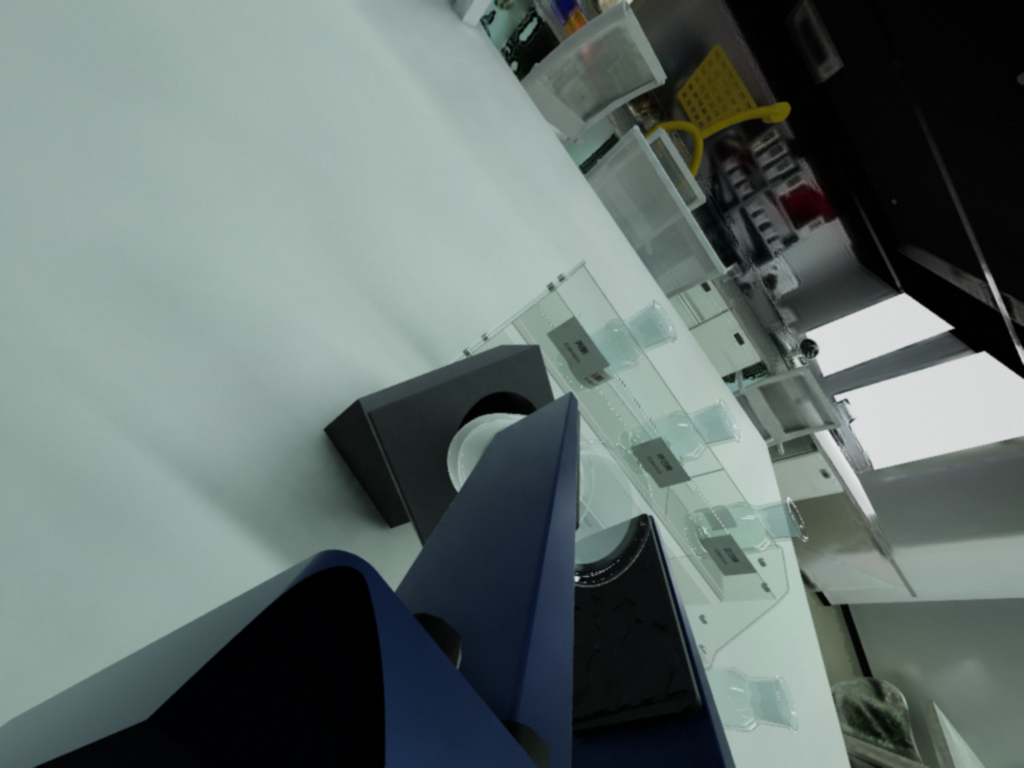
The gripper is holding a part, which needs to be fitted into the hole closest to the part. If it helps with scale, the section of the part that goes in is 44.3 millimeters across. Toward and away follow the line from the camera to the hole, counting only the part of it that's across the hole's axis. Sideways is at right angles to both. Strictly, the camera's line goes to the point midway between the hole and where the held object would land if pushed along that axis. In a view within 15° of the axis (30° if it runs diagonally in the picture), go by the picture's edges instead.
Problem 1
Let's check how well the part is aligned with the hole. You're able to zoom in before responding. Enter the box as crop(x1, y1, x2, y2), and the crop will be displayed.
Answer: crop(350, 260, 740, 650)
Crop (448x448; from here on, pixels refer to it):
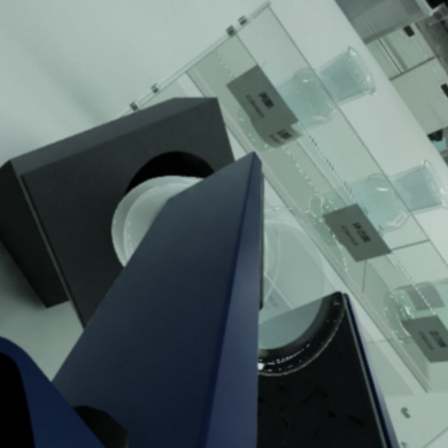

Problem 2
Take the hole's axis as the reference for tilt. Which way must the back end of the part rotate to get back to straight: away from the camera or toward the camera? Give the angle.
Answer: Away from the camera, 11°

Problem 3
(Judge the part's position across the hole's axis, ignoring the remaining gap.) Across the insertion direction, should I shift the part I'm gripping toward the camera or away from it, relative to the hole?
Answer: I should shift it away from the camera.

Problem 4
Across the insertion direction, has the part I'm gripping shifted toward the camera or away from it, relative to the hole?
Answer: It has shifted toward the camera.

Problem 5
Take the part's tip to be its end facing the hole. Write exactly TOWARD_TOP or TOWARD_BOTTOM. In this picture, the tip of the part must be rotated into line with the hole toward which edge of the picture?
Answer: TOWARD_TOP

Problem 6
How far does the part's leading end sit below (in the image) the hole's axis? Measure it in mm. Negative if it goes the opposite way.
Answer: +10.5

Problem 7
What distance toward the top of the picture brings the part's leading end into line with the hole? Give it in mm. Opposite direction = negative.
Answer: +10.5

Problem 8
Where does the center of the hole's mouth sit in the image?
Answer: [174, 205]

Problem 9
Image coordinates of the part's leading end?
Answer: [164, 229]

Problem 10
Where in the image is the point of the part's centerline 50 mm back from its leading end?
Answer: [210, 253]

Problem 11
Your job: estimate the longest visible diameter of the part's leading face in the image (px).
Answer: 107 px

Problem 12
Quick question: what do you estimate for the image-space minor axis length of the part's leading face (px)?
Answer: 99 px

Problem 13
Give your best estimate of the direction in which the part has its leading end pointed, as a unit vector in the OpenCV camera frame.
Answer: [-0.33, 0.05, 0.94]

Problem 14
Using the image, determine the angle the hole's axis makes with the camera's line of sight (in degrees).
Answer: 29 deg

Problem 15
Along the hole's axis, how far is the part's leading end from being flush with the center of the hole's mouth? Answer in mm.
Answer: 5.7 mm

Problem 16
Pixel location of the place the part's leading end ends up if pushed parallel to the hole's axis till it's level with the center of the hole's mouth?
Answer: [158, 225]

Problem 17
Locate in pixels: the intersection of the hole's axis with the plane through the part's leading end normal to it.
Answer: [180, 209]

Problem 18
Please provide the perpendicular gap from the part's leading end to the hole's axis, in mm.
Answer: 10.8 mm

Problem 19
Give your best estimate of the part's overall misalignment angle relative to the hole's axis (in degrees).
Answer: 11 deg
